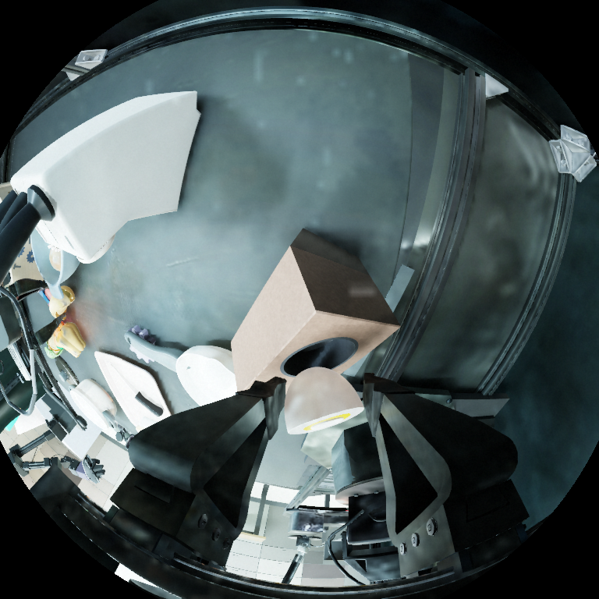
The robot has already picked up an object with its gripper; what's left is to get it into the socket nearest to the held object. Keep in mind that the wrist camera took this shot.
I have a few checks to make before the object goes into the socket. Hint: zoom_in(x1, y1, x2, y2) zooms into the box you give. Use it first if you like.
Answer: zoom_in(230, 310, 380, 460)
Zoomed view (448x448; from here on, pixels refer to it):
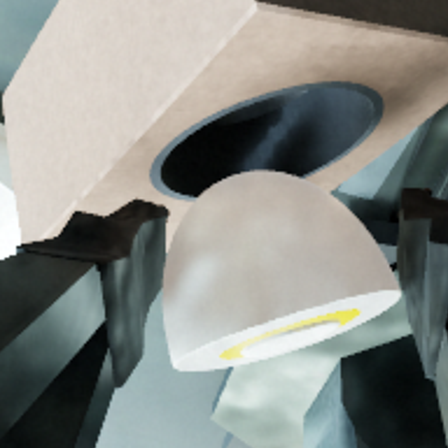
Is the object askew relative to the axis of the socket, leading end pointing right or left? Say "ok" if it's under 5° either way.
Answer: ok
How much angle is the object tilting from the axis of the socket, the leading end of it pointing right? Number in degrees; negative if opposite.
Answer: 0
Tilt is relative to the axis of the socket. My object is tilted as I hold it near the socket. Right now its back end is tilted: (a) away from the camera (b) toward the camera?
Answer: b
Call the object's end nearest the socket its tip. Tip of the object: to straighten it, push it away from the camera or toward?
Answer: Toward
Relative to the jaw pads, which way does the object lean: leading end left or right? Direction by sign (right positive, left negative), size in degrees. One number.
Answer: -20
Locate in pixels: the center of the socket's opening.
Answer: [269, 149]
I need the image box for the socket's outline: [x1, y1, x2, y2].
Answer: [160, 88, 374, 197]
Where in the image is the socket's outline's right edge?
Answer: [374, 113]
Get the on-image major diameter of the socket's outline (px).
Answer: 223 px
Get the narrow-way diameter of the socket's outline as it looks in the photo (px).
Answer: 86 px
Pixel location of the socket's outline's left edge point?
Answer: [163, 183]
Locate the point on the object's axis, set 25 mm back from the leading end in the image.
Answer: [281, 314]
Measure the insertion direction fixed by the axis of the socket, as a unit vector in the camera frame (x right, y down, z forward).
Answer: [-0.26, -0.74, 0.62]
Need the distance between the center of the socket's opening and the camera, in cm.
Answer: 12.1 cm
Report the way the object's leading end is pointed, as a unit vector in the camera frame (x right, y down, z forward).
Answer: [-0.26, -0.72, 0.64]
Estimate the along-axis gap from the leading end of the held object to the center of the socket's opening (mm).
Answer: 3.6 mm
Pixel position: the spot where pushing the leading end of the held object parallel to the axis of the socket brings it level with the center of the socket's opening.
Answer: [231, 162]
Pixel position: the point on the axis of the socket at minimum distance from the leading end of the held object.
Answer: [276, 167]
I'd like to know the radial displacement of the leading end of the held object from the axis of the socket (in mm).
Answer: 7.1 mm
